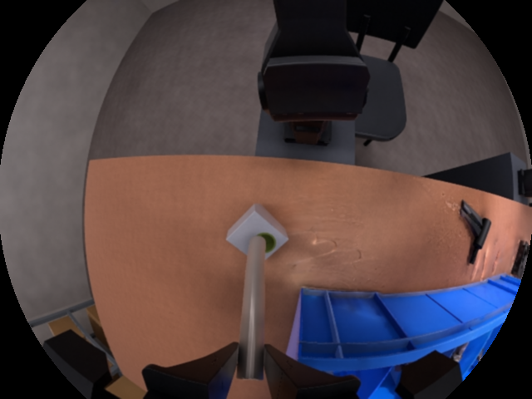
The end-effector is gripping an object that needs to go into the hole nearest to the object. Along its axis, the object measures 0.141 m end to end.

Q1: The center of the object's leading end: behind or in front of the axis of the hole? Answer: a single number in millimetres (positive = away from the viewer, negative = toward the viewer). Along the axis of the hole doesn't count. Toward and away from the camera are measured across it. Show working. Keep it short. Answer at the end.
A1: Leading end at [257, 240], hole at [264, 243]
Gap along the axis ≈ 7.6 mm
Pushed straight in, it lands at [257, 237]
Its miss has a component of 6.4 px toward the viewer
Scale that way ≈ 0.74 px/mm
Offset = 6.4 / 0.74 = 8.6 mm
So: -8.6
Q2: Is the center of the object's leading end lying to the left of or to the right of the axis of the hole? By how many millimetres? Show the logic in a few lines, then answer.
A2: Leading end at [257, 240], hole at [264, 243]
Gap along the axis ≈ 7.6 mm
Pushed straight in, it lands at [257, 237]
Its miss has a component of 6.3 px to the left
Scale that way ≈ 0.87 px/mm
Offset = 6.3 / 0.87 = 7.2 mm
So: left, 7.2 mm
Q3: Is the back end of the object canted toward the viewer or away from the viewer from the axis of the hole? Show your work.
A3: Leading end at [257, 240]
50 mm back along its center line: [255, 278]
If it were straight, that would be at [259, 269]
The difference has a component of 10.0 px away from the viewer
At about 0.82 px/mm, that's 10.0 / 0.82 = 12.2 mm
Its back end leans asin(12.2 / 50) = 14° that way, so its leading end points toward the viewer
So: away
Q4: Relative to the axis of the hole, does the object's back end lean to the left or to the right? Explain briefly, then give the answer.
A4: Leading end at [257, 240]
50 mm back along its center line: [255, 278]
If it were straight, that would be at [259, 269]
The difference has a component of 5.8 px to the left
At about 1.11 px/mm, that's 5.8 / 1.11 = 5.2 mm
Its back end leans asin(5.2 / 50) = 6° that way, so its leading end points to the right
So: left
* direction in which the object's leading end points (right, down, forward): [0.01, -0.54, 0.84]
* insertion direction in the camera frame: [-0.07, -0.31, 0.95]
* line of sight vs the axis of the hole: 32°
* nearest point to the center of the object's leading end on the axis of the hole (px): [264, 246]
